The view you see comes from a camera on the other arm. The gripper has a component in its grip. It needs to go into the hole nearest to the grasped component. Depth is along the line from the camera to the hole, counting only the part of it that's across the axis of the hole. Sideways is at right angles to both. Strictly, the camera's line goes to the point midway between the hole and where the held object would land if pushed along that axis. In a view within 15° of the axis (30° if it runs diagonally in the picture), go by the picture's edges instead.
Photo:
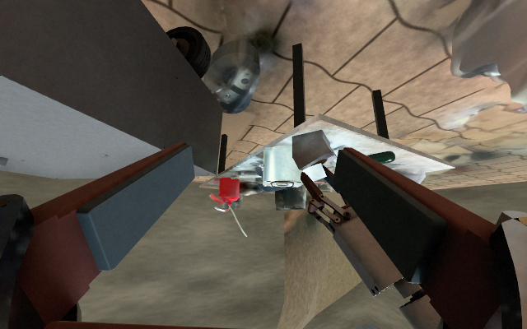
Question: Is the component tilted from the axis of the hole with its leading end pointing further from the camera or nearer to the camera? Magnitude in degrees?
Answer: 9° nearer
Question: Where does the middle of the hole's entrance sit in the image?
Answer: (317, 164)
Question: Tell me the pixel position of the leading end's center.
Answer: (311, 167)
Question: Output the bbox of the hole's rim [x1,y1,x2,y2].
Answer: [308, 159, 326, 169]
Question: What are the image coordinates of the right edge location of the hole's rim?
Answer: (326, 159)
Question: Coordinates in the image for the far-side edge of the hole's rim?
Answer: (318, 166)
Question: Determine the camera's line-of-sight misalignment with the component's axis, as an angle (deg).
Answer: 85
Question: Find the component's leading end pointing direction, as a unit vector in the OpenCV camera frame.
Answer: [-0.34, -0.92, 0.19]
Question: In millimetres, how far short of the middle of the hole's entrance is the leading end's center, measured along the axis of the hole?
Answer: 4.2 mm
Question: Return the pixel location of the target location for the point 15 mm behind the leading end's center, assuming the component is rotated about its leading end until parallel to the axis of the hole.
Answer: (315, 173)
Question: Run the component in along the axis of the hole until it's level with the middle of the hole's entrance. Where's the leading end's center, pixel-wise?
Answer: (310, 165)
